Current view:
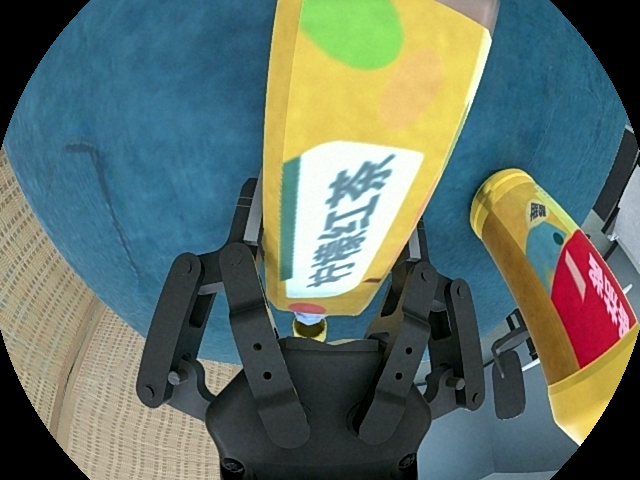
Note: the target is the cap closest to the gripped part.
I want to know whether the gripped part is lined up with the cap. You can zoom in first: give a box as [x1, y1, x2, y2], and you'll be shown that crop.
[250, 240, 390, 380]
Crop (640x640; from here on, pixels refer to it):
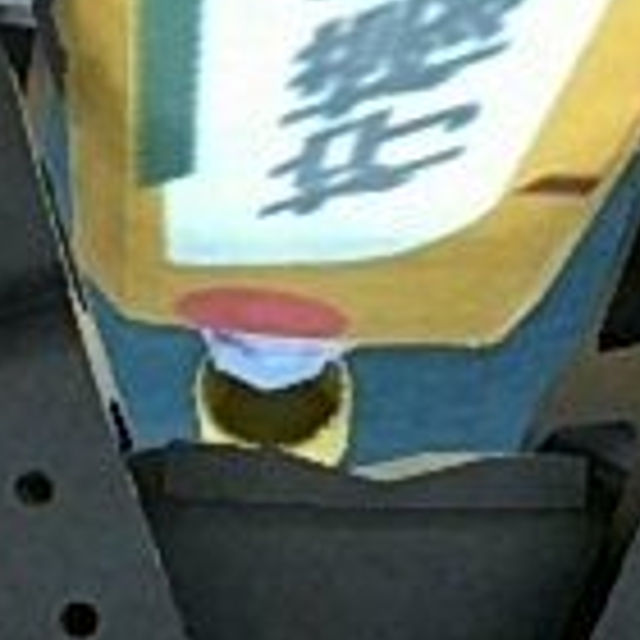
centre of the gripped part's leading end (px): (269, 326)
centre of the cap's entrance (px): (272, 384)
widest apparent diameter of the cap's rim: 136 px
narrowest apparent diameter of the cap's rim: 117 px
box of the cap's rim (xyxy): [204, 327, 339, 445]
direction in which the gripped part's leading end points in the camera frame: [-0.15, 0.70, 0.70]
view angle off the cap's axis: 26.3 deg
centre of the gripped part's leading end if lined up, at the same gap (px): (267, 330)
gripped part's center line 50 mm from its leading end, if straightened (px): (255, 141)
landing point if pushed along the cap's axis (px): (273, 381)
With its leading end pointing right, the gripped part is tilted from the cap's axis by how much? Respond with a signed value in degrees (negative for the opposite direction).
-8.4
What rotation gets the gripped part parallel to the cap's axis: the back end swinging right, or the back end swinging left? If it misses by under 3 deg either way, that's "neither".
left
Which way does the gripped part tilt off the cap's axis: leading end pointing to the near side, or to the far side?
far side
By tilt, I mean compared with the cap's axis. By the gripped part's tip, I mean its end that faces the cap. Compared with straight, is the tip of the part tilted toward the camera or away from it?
The tip is tilted 3.1° away from the camera.
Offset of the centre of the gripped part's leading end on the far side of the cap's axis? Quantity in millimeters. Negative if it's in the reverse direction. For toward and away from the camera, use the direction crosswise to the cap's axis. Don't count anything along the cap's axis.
+0.6
